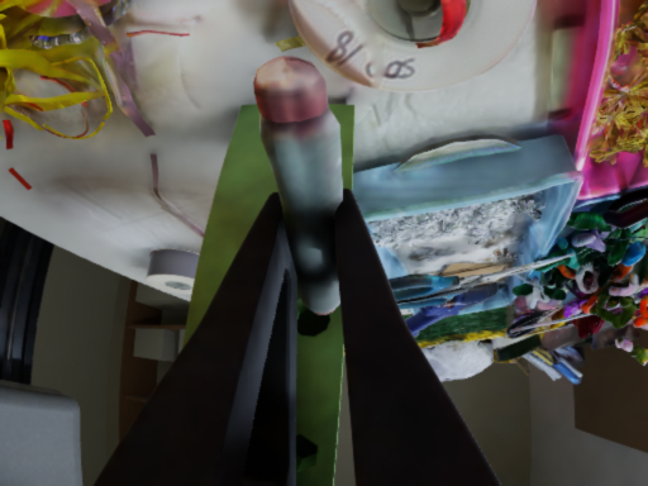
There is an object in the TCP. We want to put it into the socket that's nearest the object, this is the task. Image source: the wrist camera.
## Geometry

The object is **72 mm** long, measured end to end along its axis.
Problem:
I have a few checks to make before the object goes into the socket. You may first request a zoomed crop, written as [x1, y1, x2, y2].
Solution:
[260, 190, 420, 350]
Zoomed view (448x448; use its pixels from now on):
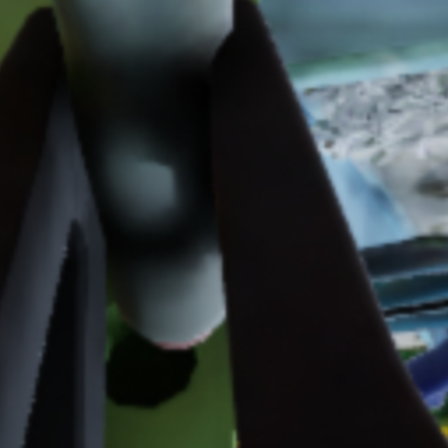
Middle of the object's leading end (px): x=178, y=324
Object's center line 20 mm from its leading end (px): x=163, y=224
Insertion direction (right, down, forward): [0.04, 0.40, 0.92]
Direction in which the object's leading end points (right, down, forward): [0.07, 0.61, 0.79]
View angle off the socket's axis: 11.6°
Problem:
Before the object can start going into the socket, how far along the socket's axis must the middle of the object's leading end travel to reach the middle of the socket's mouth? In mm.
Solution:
Can't tell exactly from nearly end-on: roughly 0 to 7 mm. A look from the side would settle it.
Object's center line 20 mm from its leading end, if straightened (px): x=170, y=274
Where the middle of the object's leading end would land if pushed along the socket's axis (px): x=179, y=326
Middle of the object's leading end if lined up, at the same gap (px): x=140, y=349
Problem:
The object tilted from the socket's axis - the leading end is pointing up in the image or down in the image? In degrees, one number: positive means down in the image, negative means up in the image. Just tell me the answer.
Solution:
13.8
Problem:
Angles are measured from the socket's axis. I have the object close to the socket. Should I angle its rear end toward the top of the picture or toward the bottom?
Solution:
Bottom
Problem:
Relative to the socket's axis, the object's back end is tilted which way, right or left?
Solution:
Left
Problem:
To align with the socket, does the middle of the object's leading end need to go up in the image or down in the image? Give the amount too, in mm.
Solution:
2.8 mm down
